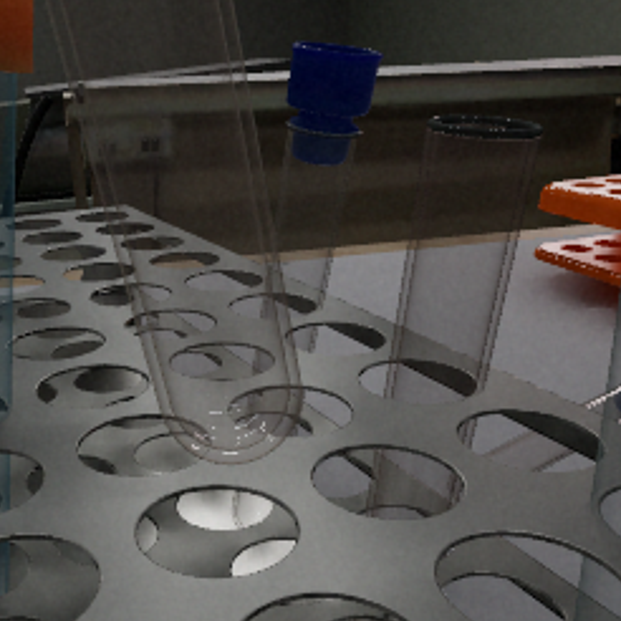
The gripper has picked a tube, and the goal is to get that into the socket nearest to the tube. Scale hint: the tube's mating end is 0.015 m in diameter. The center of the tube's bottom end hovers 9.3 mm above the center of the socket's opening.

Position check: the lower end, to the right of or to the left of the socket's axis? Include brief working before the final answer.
Lower end at (243, 452), socket at (216, 527)
Gap along the axis ≈ 9.3 mm
Pushed straight in, it lands at (244, 524)
Its miss has a component of 27.4 px to the right
Scale that way ≈ 8.8 px/mm
Offset = 27.4 / 8.8 = 3.1 mm
Answer: Right
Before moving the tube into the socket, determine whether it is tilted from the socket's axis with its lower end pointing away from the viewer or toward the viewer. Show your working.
If it were straight, the tube would be seen about 61° from end-on
It's seen about 59° from end-on
Its upper end leans 61 - 59 = 2° toward the viewer, so its lower end points away from the viewer
Answer: Away
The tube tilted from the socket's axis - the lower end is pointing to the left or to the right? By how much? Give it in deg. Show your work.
Lower end at (243, 452)
30 mm back along its center line: (180, 178)
If it were straight, that would be at (240, 167)
The difference has a component of 60.3 px to the left
At about 10.92 px/mm, that's 60.3 / 10.92 = 5.5 mm
Its upper end leans asin(5.5 / 30) = 11° that way, so its lower end points to the right
Answer: Right, 11°
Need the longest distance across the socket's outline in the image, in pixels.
162 px
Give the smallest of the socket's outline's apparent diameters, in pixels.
93 px
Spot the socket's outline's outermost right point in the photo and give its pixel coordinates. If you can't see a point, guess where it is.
(298, 526)
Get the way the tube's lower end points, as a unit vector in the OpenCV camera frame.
[0.22, 0.86, 0.46]
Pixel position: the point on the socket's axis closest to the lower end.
(214, 456)
